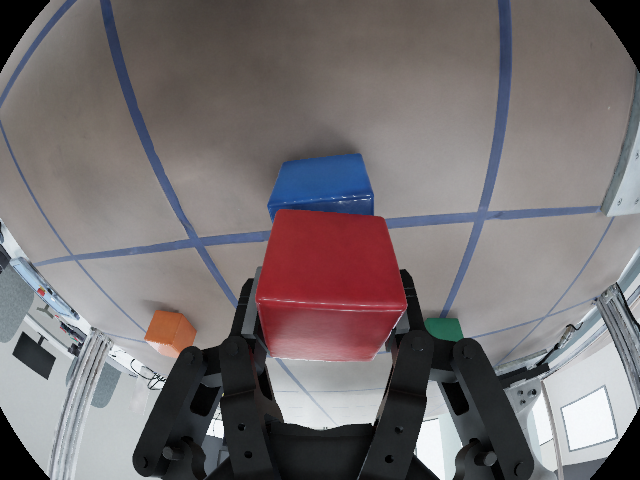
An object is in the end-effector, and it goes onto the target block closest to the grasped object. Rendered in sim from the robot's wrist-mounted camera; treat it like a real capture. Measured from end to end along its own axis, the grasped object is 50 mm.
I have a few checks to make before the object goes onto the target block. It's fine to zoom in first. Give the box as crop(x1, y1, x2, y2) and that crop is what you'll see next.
crop(210, 130, 440, 360)
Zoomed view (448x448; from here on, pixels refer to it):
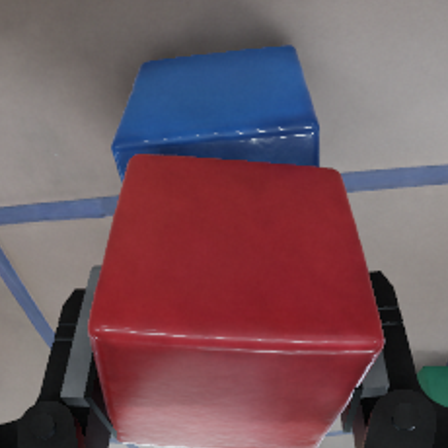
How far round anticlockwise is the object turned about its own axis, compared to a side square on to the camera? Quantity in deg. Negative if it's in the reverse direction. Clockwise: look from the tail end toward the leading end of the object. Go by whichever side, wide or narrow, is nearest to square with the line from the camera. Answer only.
-5
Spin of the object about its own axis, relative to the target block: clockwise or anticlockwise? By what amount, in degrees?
Clockwise, 12°
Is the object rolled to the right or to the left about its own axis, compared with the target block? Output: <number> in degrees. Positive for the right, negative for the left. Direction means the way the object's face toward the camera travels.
+12
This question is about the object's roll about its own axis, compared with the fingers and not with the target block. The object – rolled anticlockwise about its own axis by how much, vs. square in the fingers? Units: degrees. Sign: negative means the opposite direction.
-11
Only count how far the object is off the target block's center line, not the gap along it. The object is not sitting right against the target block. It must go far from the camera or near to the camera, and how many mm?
Near to the camera, by 4.1 mm.
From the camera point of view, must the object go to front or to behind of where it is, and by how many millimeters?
To front, 4.1 mm
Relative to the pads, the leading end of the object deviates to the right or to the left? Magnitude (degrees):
0°
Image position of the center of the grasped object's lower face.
(227, 232)
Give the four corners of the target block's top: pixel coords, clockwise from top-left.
(108, 146), (319, 124), (318, 270), (153, 283)
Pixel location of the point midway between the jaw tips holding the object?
(226, 294)
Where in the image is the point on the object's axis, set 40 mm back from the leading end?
(227, 368)
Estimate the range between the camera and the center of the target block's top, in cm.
12.4 cm
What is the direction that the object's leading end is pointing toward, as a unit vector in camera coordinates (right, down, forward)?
[0.02, -0.66, 0.75]
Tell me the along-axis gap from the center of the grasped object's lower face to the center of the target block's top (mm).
2.2 mm
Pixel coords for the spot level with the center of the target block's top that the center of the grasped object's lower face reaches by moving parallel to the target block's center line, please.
(227, 226)
